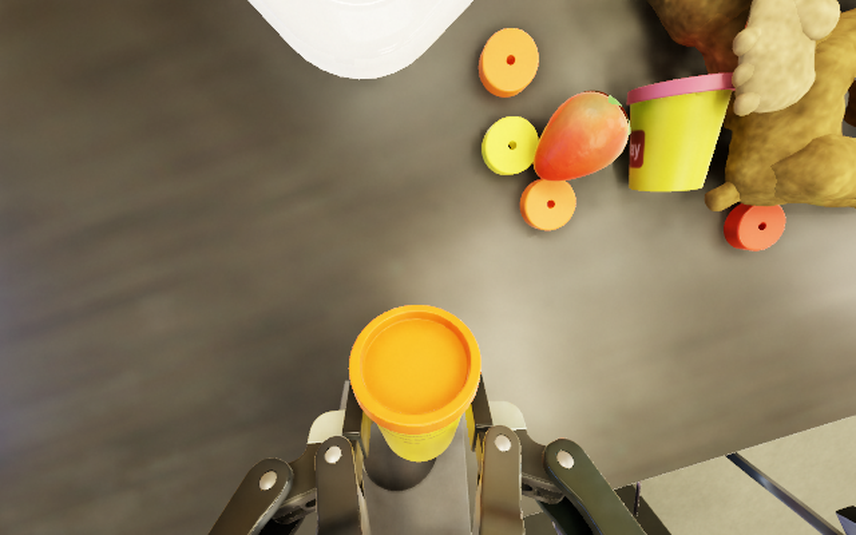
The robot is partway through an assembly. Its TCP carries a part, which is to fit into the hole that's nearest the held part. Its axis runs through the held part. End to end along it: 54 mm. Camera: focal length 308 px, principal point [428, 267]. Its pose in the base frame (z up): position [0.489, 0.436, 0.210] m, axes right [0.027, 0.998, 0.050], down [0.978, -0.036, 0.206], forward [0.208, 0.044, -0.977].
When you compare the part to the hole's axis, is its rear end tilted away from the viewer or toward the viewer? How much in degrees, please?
Away, 5 degrees
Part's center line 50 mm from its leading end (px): [415, 361]
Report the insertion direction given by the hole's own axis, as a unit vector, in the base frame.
[0.83, 0.00, -0.55]
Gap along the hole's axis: 18.8 mm
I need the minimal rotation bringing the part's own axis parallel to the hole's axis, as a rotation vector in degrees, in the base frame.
[0, 5, -1]
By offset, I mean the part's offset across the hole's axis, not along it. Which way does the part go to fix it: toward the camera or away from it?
Toward the camera, 2.9 mm.
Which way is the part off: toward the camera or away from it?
Away from the camera, 2.9 mm.
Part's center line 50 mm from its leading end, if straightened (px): [417, 371]
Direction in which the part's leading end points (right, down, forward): [0.01, 0.76, 0.65]
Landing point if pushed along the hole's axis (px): [419, 430]
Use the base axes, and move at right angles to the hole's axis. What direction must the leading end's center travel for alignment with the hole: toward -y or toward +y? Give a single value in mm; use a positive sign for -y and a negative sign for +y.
11.0
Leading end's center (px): [419, 418]
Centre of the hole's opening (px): [399, 440]
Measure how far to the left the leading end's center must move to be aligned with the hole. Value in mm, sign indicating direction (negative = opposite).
11.4
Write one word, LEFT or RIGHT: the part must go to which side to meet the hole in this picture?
LEFT
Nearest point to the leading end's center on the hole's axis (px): [396, 428]
